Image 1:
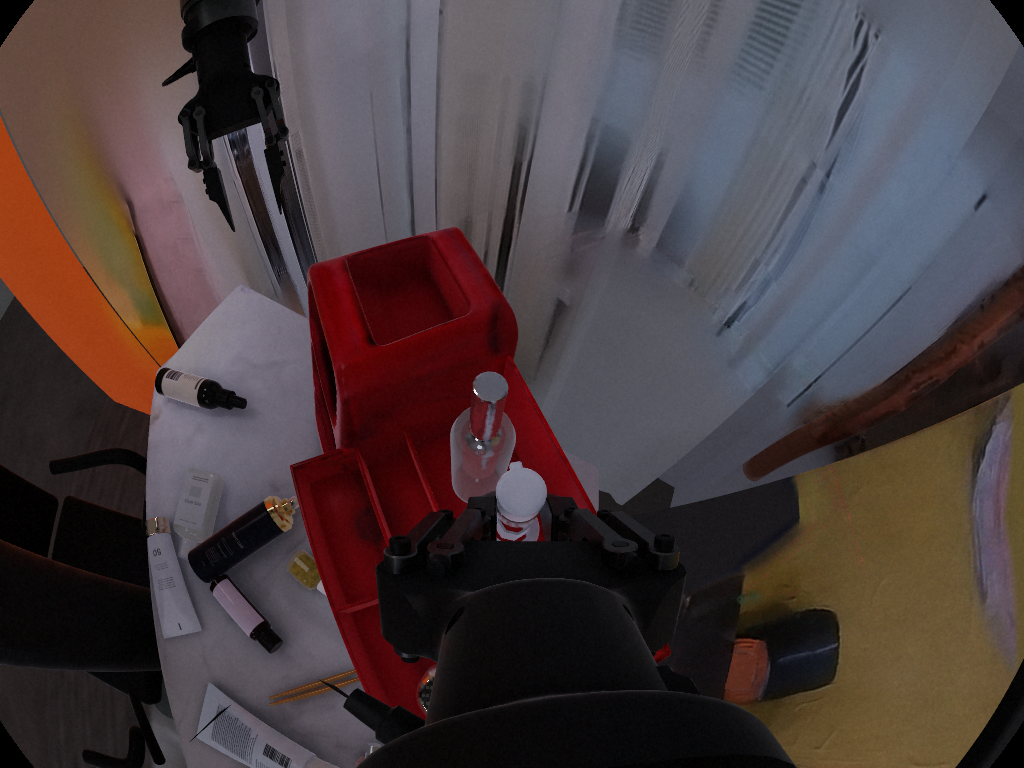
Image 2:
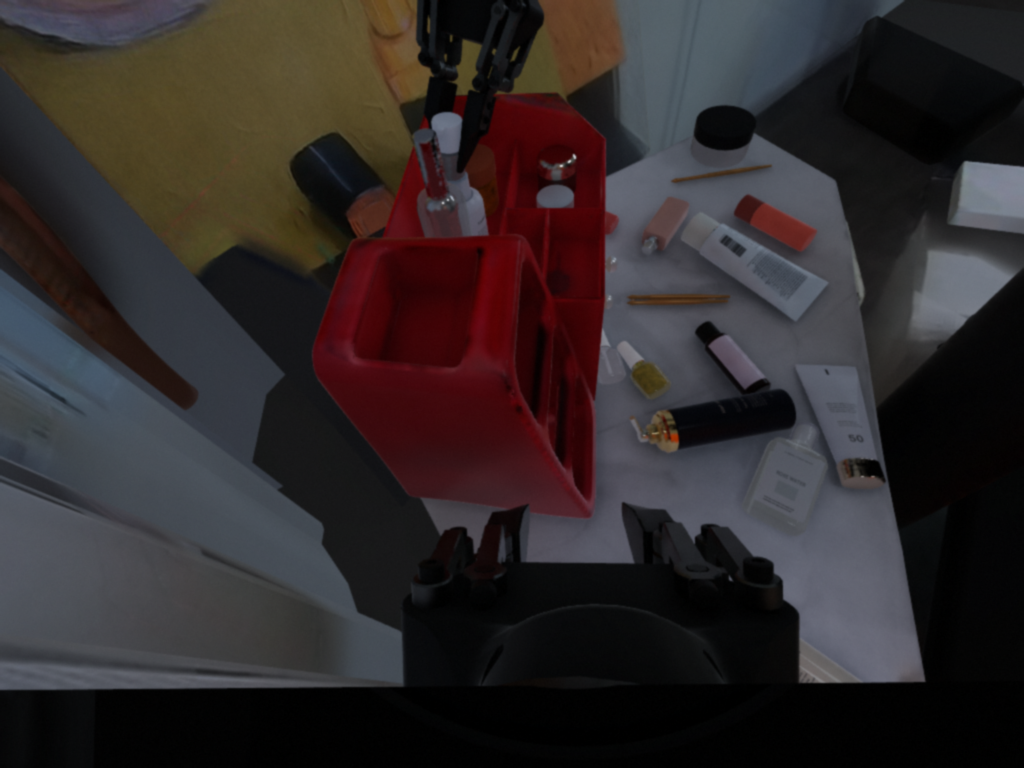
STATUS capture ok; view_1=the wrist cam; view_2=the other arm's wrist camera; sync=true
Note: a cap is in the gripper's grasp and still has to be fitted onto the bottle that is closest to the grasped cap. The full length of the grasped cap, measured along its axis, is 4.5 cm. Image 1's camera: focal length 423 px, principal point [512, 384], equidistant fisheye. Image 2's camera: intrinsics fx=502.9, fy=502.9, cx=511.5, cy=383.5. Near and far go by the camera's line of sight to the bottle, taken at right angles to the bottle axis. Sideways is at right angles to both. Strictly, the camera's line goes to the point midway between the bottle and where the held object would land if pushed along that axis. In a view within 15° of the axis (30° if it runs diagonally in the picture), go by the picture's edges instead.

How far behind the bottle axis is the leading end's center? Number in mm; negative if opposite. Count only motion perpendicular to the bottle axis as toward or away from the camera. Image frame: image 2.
-3.8

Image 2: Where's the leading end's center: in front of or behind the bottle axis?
in front

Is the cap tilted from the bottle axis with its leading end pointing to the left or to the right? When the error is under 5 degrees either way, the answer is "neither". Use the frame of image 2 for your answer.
left

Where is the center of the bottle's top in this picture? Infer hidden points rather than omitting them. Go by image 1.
[514, 518]

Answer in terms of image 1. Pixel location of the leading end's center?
[517, 506]

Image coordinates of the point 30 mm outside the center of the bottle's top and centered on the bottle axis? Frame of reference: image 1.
[522, 505]

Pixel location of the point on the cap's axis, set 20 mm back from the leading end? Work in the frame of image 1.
[519, 500]

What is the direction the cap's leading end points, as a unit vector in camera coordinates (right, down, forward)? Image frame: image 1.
[-0.03, 0.43, 0.90]

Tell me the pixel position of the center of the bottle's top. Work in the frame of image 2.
[456, 176]

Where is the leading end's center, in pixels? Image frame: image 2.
[450, 172]

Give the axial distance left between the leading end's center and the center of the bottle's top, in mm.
7.0

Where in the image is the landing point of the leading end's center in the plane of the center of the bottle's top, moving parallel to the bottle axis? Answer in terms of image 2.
[452, 180]

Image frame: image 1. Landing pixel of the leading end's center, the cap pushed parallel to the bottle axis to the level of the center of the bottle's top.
[515, 509]

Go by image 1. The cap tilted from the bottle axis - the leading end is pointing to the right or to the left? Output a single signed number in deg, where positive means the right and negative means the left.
1

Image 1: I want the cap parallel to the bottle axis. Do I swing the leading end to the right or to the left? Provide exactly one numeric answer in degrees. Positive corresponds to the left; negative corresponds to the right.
1
